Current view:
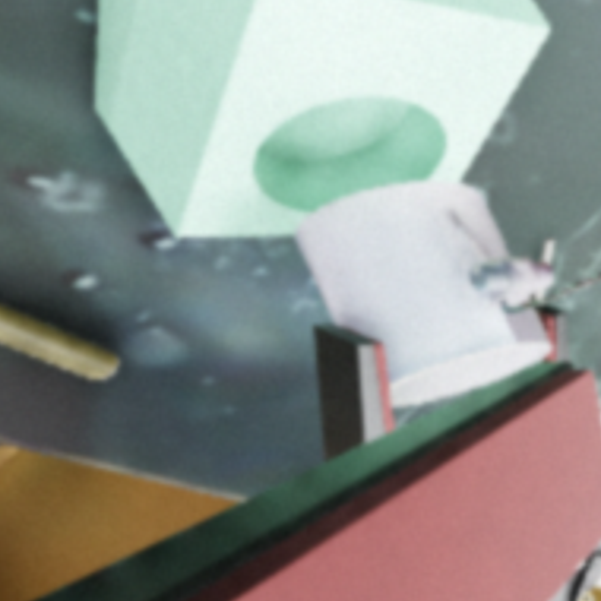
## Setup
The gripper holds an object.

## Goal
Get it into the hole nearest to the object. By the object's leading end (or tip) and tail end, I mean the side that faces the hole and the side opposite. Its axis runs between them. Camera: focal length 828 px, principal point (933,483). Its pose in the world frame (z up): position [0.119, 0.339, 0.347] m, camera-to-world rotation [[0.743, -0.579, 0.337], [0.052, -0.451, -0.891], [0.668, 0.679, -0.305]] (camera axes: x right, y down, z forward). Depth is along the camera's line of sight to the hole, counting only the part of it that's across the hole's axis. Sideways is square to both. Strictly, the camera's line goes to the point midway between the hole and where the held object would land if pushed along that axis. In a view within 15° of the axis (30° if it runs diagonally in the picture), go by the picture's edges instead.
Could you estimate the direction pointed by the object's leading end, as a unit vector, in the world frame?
[0.22, 0.50, -0.84]

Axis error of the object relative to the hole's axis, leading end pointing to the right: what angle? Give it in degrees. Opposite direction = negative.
7

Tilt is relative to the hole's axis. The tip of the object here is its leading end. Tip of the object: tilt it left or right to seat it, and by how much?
Left by 7°

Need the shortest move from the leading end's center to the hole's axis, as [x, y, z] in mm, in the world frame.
[0.0, 0.2, 0.1]

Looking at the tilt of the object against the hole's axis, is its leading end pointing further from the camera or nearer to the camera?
Nearer

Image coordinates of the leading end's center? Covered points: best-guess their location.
(393,218)

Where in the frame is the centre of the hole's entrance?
(356,158)

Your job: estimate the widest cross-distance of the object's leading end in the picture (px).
192 px

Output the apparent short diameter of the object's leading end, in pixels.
64 px

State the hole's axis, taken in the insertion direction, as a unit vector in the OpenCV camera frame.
[-0.53, -0.85, 0.01]

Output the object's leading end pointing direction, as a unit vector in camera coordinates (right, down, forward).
[-0.37, -0.92, -0.11]

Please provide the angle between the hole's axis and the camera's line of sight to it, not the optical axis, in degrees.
56°

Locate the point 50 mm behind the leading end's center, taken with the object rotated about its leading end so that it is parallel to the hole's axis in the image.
(474,347)

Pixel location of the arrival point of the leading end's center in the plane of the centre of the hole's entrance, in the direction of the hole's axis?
(356,159)
